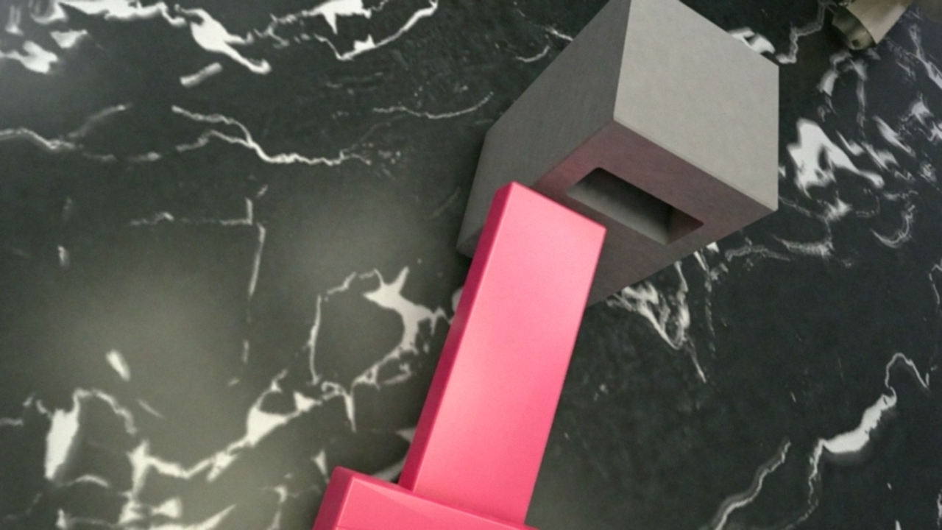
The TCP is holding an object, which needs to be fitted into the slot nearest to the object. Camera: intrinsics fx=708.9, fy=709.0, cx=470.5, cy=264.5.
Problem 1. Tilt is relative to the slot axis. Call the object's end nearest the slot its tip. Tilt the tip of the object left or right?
Left
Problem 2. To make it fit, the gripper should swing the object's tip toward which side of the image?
Left
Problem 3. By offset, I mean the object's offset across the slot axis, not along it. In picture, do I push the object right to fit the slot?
Yes
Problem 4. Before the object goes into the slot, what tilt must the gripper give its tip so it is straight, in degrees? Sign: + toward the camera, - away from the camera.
-12°
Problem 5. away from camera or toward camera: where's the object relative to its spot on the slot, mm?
toward camera, 2 mm
